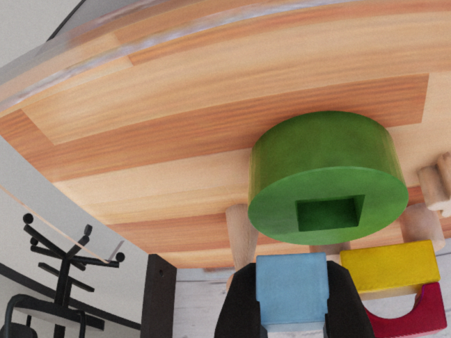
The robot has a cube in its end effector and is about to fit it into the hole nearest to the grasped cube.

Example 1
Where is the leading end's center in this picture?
[292, 264]
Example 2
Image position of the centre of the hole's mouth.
[329, 214]
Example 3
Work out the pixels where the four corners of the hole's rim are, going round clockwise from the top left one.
[294, 200], [365, 194], [358, 226], [298, 231]
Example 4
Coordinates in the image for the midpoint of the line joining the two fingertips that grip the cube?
[293, 277]
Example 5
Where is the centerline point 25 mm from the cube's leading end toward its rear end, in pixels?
[294, 319]
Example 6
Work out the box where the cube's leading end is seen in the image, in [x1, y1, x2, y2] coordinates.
[255, 250, 325, 275]
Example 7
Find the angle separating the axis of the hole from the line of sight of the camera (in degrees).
63 degrees
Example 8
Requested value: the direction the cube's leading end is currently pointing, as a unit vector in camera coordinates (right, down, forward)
[-0.04, -0.81, 0.58]
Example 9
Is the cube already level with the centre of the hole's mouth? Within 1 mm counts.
No
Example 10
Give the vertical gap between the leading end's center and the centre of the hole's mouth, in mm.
23.5 mm
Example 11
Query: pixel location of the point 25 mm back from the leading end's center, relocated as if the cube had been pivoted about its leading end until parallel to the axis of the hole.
[295, 319]
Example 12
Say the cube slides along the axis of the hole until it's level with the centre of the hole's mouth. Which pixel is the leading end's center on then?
[289, 218]
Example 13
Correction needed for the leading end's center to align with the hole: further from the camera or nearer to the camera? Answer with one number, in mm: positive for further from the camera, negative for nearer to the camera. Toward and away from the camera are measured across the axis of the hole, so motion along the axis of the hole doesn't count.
-0.3
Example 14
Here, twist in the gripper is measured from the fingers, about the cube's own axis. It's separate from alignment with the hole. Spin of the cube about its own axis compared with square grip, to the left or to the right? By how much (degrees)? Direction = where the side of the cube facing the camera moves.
0 degrees
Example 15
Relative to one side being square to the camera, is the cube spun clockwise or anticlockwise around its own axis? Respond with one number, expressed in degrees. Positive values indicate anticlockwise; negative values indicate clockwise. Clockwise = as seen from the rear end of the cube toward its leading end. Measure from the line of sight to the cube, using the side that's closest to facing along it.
2
